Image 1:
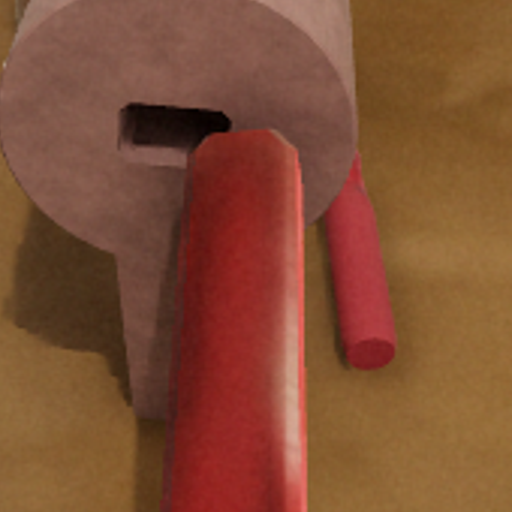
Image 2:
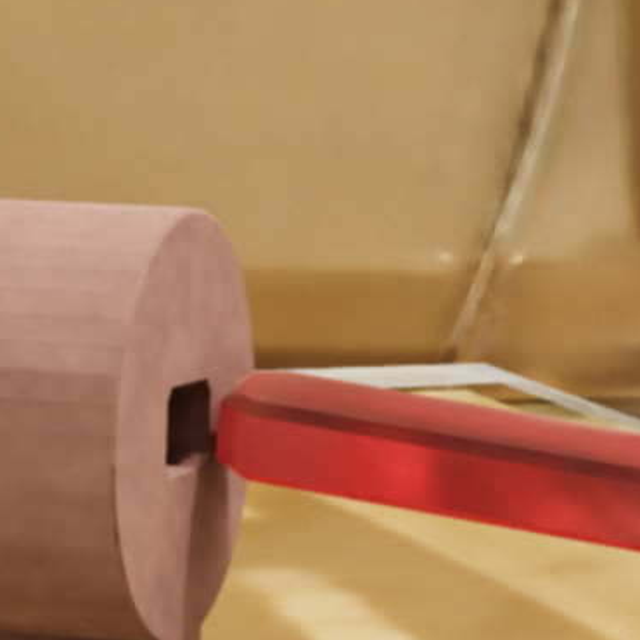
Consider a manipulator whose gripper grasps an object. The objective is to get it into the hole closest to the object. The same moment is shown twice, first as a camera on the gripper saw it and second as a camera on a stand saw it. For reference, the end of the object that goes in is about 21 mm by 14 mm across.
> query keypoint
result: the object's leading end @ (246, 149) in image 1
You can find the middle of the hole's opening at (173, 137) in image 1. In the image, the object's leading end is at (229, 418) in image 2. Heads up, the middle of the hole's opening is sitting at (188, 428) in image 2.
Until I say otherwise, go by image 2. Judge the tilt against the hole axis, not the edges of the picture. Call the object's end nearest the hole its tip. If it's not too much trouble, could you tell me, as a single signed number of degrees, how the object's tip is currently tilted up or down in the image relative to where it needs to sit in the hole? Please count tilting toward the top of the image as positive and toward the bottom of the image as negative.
+6.5°
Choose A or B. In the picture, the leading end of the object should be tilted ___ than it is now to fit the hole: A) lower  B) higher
A
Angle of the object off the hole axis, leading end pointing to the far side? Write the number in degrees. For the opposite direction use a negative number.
-1.7
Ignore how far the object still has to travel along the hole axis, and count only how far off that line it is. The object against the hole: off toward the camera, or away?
away
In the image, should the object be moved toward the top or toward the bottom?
Bottom
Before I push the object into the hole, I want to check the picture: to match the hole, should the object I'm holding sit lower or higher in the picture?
lower
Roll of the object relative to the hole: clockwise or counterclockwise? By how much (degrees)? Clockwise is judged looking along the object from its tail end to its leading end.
counterclockwise, 12.2°
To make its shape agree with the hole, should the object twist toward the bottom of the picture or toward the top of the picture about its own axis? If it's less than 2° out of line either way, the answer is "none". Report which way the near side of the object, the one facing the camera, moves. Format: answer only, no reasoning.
up
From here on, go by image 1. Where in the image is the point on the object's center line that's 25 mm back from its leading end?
(241, 248)
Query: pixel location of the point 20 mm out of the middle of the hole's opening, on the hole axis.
(163, 204)
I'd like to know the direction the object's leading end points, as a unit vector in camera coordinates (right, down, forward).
[-0.01, -0.70, 0.71]
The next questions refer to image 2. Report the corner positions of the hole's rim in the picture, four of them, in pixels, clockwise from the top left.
(168, 388), (210, 377), (208, 466), (165, 480)
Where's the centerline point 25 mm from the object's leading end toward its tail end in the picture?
(373, 444)
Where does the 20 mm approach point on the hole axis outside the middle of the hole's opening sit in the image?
(306, 435)
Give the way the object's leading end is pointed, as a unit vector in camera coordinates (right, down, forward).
[-0.96, -0.17, 0.24]
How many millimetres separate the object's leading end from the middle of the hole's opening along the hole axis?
2.3 mm
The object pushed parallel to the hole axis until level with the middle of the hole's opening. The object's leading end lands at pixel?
(216, 417)
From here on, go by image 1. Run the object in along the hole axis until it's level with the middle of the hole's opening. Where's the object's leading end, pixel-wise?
(246, 142)
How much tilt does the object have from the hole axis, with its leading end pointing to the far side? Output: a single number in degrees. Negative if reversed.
-6.6
